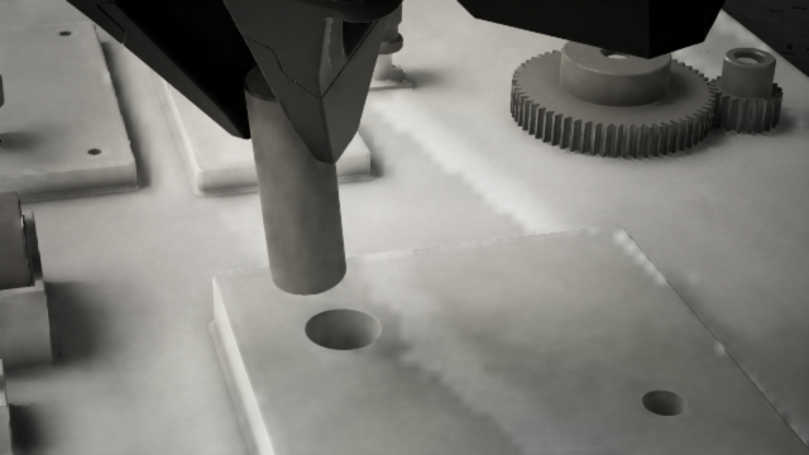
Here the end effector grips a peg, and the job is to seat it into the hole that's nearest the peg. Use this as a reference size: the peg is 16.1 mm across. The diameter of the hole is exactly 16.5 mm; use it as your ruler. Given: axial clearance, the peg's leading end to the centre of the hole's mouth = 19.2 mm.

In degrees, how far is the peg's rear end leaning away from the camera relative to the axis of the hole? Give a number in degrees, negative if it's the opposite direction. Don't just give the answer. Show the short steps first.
Lower end at [308, 272]
30 mm back along its center line: [294, 157]
If it were straight, that would be at [308, 145]
The difference has a component of 10.2 px towards the camera
At about 2.18 px/mm, that's 10.2 / 2.18 = 4.7 mm
Its rear end leans asin(4.7 / 30) = 9° that way, so its lower end points away from the camera
=> -9
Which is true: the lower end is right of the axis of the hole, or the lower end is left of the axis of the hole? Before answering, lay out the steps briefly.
Lower end at [308, 272], hole at [343, 328]
Gap along the axis ≈ 19.2 mm
Pushed straight in, it lands at [308, 347]
Its miss has a component of 34.2 px left
Scale that way ≈ 4.53 px/mm
Offset = 34.2 / 4.53 = 7.5 mm
=> left
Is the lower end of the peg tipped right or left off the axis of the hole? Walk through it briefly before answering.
Lower end at [308, 272]
30 mm back along its center line: [294, 157]
If it were straight, that would be at [308, 145]
The difference has a component of 13.2 px left
At about 4.96 px/mm, that's 13.2 / 4.96 = 2.7 mm
Its rear end leans asin(2.7 / 30) = 5° that way, so its lower end points right
=> right
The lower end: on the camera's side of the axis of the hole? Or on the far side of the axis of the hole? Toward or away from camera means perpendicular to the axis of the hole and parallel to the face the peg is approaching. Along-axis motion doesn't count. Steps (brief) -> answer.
Lower end at [308, 272], hole at [343, 328]
Gap along the axis ≈ 19.2 mm
Pushed straight in, it lands at [308, 347]
Its miss has a component of 19.1 px towards the camera
Scale that way ≈ 2.47 px/mm
Offset = 19.1 / 2.47 = 7.7 mm
=> camera's side
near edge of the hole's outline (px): [343, 349]
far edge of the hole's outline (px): [342, 308]
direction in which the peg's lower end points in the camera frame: [0.06, 0.79, 0.62]
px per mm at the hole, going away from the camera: 2.4
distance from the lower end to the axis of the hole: 10.8 mm
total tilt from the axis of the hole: 10 degrees
